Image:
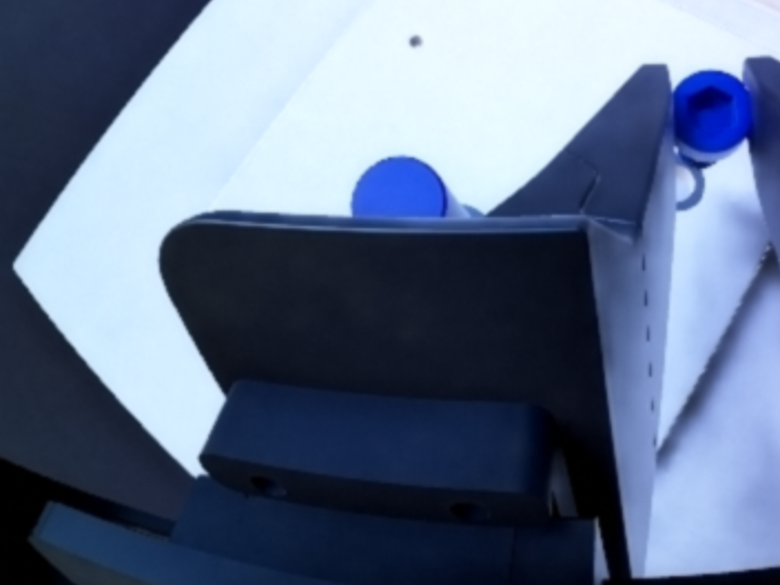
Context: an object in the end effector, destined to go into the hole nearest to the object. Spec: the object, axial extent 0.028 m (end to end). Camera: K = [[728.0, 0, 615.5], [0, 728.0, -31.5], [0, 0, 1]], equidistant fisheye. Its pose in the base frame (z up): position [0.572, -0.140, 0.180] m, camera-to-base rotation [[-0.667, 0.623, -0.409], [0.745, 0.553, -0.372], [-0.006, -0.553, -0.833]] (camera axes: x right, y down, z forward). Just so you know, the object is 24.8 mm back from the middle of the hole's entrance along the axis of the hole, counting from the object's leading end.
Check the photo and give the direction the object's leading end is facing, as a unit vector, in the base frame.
[-0.14, -0.07, -0.99]
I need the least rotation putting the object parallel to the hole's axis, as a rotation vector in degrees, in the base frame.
[4, -8, 0]
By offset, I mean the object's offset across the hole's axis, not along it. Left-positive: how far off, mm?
-3.1 mm
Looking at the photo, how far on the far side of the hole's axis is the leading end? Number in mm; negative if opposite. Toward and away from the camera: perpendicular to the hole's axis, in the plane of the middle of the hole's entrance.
-0.1
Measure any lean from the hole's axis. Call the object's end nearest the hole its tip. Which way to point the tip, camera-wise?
Toward the camera.
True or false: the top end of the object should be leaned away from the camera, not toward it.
True
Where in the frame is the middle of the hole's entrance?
(674, 182)
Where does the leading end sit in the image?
(699, 147)
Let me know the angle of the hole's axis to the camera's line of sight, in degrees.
17 deg
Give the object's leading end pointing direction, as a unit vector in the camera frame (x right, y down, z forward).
[0.05, 0.42, 0.90]
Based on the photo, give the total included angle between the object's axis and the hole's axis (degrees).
9 deg
